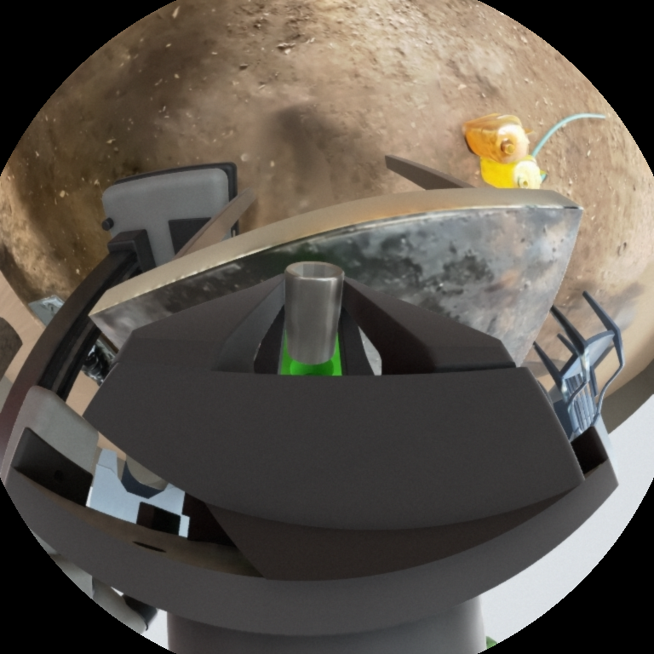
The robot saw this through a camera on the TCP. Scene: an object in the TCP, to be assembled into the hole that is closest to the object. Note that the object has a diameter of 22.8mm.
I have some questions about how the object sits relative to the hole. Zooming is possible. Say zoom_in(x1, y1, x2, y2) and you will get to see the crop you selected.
zoom_in(160, 220, 390, 450)
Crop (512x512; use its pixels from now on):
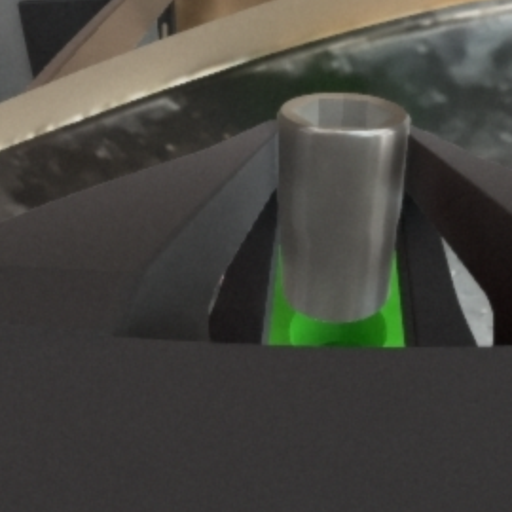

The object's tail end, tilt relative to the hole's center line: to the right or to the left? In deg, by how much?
right, 3 degrees

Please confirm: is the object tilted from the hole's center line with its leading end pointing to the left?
yes
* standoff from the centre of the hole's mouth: 25 mm

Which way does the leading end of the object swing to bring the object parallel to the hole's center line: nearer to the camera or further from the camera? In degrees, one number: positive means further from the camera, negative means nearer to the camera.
15

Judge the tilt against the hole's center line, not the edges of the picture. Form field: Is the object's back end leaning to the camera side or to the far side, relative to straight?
The back end leans 15° to the far side.

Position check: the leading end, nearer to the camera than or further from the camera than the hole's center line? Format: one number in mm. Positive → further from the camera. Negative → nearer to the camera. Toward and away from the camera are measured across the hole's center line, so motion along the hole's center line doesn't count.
-8

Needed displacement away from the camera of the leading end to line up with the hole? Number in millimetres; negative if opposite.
8
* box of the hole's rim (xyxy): [289, 291, 387, 372]
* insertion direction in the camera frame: [-0.03, 0.70, 0.71]
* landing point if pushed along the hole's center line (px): (338,357)
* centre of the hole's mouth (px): (338,330)
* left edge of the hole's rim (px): (289,331)
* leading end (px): (335,291)
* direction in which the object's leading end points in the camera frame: [-0.07, 0.86, 0.51]

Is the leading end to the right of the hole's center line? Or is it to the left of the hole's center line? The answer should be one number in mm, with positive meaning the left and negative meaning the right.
0
